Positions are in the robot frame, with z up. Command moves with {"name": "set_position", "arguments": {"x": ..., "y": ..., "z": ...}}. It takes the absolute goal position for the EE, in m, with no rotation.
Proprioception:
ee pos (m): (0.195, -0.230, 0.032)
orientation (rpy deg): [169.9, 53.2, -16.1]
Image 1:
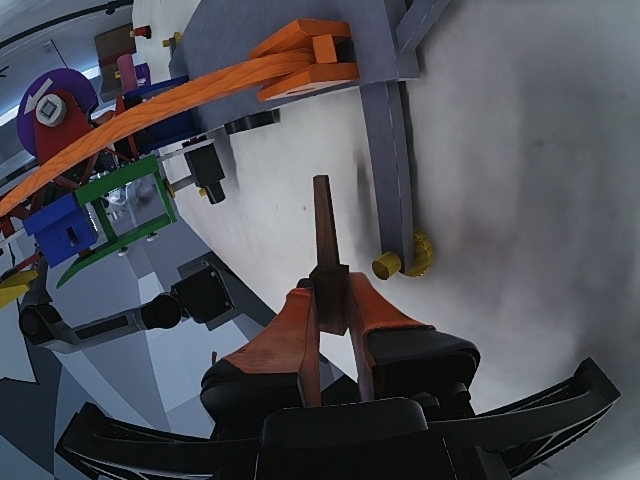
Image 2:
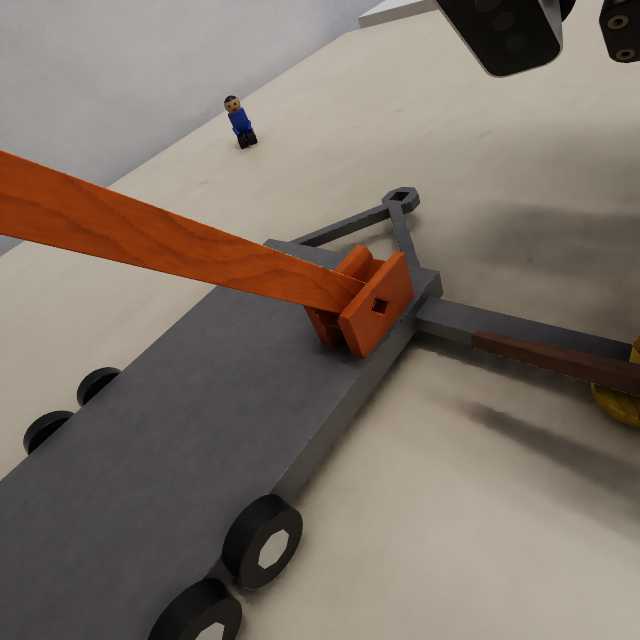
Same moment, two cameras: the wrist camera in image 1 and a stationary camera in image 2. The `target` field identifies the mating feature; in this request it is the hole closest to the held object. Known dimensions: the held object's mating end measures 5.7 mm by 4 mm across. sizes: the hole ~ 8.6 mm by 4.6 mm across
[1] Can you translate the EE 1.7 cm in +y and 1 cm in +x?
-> {"name": "set_position", "arguments": {"x": 0.205, "y": -0.213, "z": 0.032}}
